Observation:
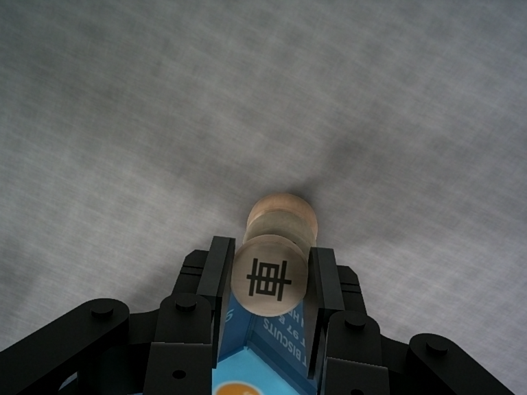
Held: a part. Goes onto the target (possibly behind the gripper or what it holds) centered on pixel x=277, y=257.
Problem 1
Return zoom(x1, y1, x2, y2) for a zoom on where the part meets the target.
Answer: zoom(200, 200, 340, 340)
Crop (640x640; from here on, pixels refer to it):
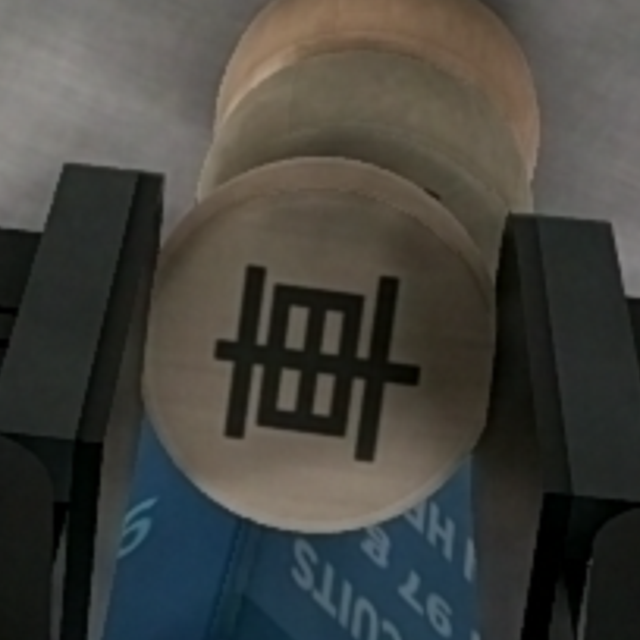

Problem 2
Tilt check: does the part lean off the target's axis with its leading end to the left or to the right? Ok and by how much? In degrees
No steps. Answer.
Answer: Left, 2 degrees

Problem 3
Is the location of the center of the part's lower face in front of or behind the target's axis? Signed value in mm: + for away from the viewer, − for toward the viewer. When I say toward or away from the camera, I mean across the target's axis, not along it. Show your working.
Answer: Leading end at [319, 322], target at [357, 262]
Gap along the axis ≈ 7.7 mm
Pushed straight on, it lands at [329, 254]
Its miss has a component of 3.6 px toward the viewer
Scale that way ≈ 10.58 px/mm
Offset = 3.6 / 10.58 = 0.3 mm
Final answer: -0.3

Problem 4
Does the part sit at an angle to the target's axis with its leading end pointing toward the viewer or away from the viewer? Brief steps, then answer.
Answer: If it were straight, the part would be seen about 41° from end-on
It's seen about 15° from end-on
Its back end leans 41 - 15 = 26° toward the viewer, so its leading end points away from the viewer
Final answer: Away
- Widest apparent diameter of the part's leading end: 345 px
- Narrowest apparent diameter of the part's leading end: 334 px
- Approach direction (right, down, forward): [0.11, -0.54, 0.83]
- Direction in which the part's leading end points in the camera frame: [0.02, -0.12, 0.99]
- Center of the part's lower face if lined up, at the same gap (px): [348, 330]
